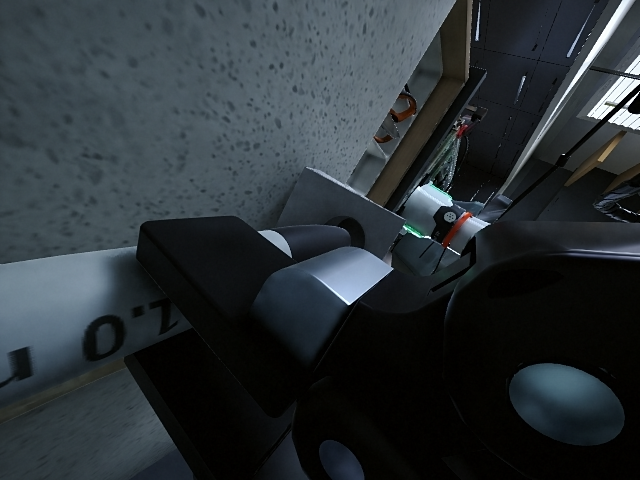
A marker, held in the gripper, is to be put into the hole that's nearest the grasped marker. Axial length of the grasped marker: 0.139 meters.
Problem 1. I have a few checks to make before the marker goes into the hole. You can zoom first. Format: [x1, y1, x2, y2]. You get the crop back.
[260, 160, 400, 300]
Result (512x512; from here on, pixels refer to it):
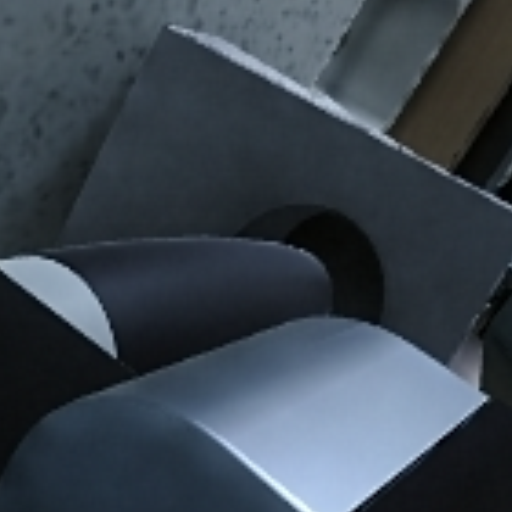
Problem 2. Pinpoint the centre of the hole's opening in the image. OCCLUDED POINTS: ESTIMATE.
(294, 298)
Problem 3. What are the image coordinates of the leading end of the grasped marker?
(291, 297)
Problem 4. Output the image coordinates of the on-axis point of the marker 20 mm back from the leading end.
(215, 319)
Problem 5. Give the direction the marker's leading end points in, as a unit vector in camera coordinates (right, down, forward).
[0.52, -0.13, 0.84]
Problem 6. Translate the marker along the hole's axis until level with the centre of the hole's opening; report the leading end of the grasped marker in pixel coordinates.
(295, 296)
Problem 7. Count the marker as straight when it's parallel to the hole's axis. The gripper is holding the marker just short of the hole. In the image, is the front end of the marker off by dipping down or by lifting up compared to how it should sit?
up
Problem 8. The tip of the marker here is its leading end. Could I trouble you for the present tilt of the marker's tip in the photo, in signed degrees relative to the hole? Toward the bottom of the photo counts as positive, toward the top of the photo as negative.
-4°
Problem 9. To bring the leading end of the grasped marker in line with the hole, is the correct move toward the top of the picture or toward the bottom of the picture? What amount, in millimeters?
down, 0.4 mm
